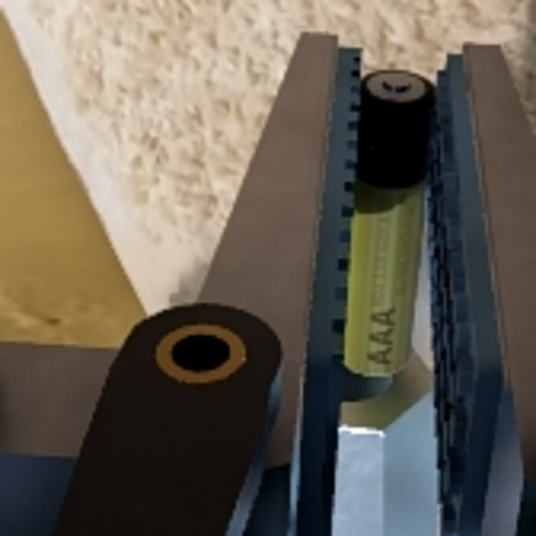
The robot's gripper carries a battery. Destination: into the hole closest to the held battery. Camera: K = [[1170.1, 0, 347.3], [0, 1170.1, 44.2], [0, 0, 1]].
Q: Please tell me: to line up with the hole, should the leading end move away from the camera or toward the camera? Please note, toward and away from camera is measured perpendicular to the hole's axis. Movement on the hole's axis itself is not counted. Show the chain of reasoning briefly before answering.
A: Leading end at (373, 353), hole at (350, 375)
Gap along the axis ≈ 2.2 mm
Pushed straight in, it lands at (373, 366)
Its miss has a component of 8.1 px away from the camera
Scale that way ≈ 4.47 px/mm
Offset = 8.1 / 4.47 = 1.8 mm
Answer: toward

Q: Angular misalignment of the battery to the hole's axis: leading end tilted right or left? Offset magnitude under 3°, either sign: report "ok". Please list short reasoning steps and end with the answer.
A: Leading end at (373, 353)
30 mm back along its center line: (389, 173)
If it were straight, that would be at (372, 160)
The difference has a component of 15.8 px right
At about 7.76 px/mm, that's 15.8 / 7.76 = 2.0 mm
Its rear end leans asin(2.0 / 30) = 4° that way, so its leading end points left
Answer: left

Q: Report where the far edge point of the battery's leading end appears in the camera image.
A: (373, 328)

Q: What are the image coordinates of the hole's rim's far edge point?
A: (350, 350)

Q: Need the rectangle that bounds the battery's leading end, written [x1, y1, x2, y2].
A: [337, 328, 410, 379]

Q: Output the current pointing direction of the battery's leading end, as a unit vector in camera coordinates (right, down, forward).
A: [-0.06, 0.89, 0.46]

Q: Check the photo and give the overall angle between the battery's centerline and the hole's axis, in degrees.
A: 7°
